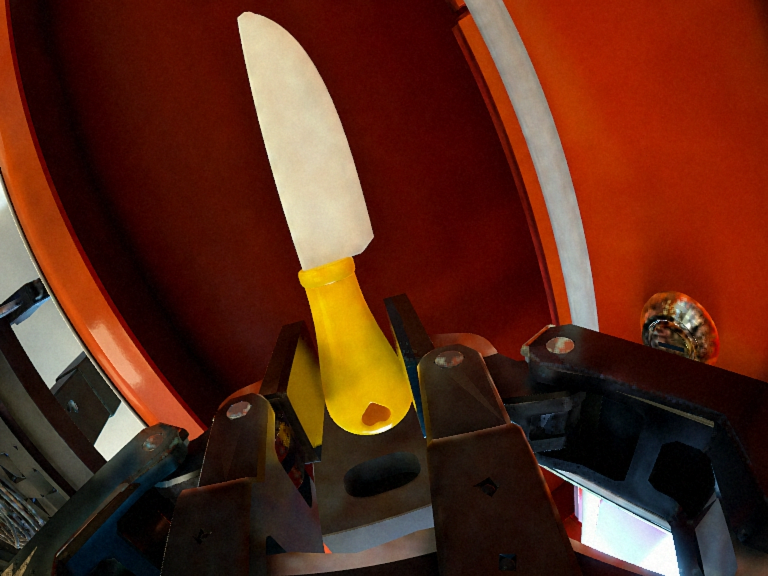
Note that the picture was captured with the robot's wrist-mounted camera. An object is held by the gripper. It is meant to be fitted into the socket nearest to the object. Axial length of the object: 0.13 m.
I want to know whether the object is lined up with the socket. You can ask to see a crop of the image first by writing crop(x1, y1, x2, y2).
crop(180, 126, 630, 576)
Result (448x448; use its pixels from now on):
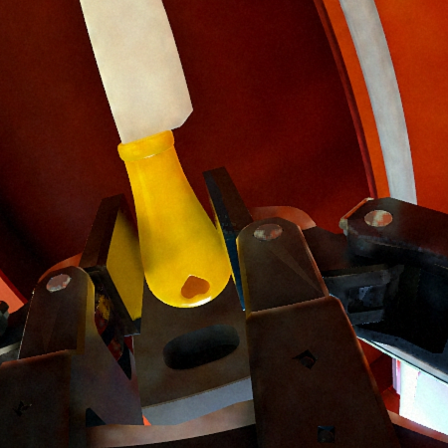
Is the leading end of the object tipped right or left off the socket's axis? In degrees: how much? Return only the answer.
0 deg
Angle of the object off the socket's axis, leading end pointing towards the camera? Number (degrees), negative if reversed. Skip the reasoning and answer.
2
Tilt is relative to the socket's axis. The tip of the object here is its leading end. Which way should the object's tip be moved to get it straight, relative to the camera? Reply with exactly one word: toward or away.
away
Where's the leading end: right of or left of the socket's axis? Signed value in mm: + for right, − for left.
5
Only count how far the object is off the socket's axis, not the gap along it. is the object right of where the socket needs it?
yes
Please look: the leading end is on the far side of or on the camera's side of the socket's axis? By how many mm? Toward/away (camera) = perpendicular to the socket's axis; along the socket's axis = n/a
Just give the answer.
5 mm to the far side
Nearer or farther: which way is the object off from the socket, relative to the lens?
Farther
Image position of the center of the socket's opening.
(200,346)
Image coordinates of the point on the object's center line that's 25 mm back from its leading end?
(177,236)
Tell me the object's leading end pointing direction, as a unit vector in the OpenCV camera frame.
[0.25, 0.92, 0.30]
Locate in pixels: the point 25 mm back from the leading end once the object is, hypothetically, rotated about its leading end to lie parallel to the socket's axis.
(177,237)
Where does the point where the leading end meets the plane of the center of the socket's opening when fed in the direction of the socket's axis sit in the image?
(210,332)
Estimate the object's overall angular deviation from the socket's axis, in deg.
2
